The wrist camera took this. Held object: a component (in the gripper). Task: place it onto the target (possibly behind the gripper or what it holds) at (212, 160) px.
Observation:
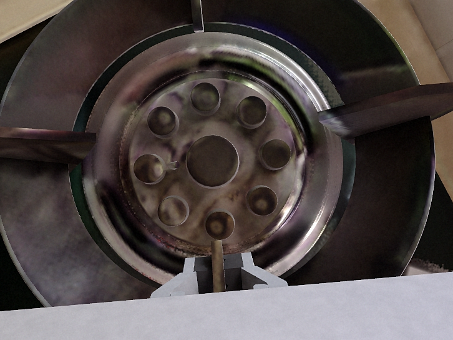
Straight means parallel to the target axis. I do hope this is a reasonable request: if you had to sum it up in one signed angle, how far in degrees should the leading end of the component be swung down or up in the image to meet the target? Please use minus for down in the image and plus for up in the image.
+12°

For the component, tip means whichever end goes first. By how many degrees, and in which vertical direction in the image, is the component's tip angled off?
12° down

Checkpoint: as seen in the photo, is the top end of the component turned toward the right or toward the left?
left
